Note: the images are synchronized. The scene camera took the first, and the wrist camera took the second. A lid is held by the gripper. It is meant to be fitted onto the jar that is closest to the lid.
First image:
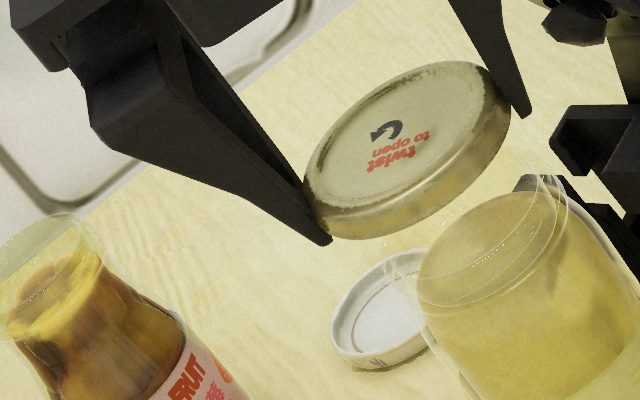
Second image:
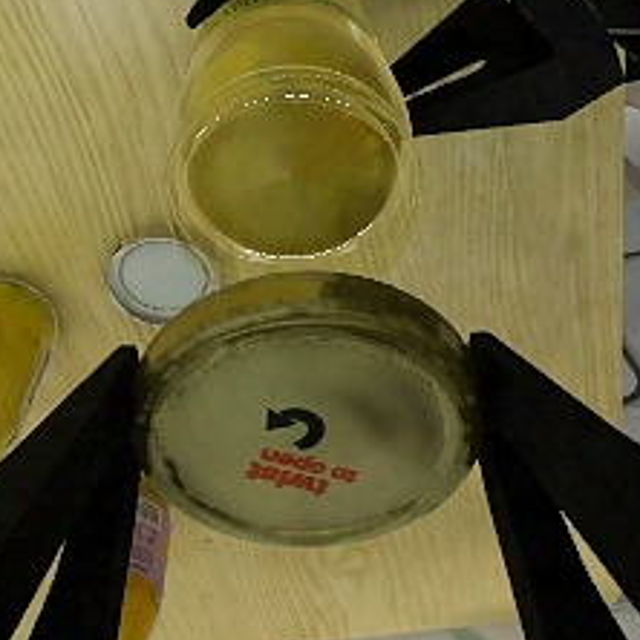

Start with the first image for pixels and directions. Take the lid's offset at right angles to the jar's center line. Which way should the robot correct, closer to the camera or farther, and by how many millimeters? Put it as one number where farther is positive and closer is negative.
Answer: +17.7 mm

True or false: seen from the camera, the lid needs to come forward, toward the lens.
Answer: False

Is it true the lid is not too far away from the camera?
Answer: Yes
